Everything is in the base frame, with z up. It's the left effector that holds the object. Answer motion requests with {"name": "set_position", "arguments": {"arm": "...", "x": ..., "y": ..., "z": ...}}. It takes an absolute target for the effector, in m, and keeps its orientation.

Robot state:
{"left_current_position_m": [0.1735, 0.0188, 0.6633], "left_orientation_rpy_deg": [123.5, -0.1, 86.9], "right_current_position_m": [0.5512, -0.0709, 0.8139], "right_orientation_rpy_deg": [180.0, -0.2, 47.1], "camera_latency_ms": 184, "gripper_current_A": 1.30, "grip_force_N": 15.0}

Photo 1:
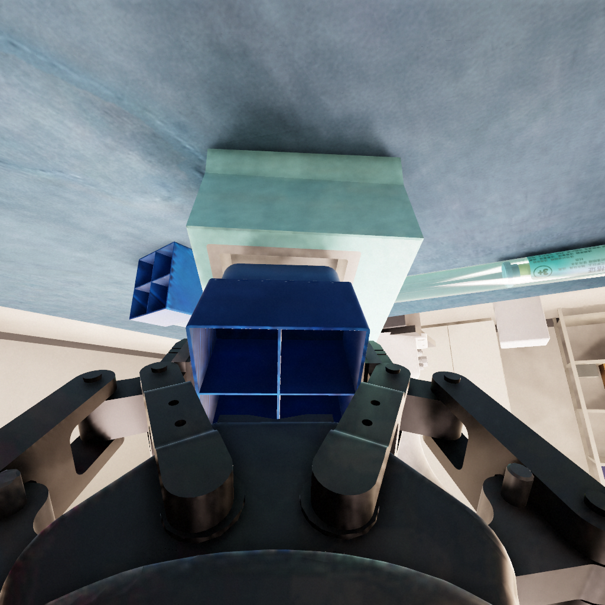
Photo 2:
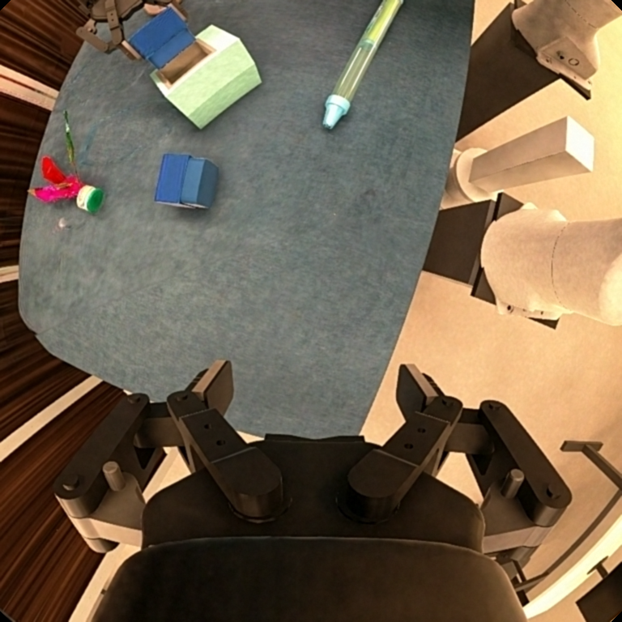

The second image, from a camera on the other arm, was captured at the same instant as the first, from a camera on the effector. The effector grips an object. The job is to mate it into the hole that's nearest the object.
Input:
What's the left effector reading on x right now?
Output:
0.1735 m
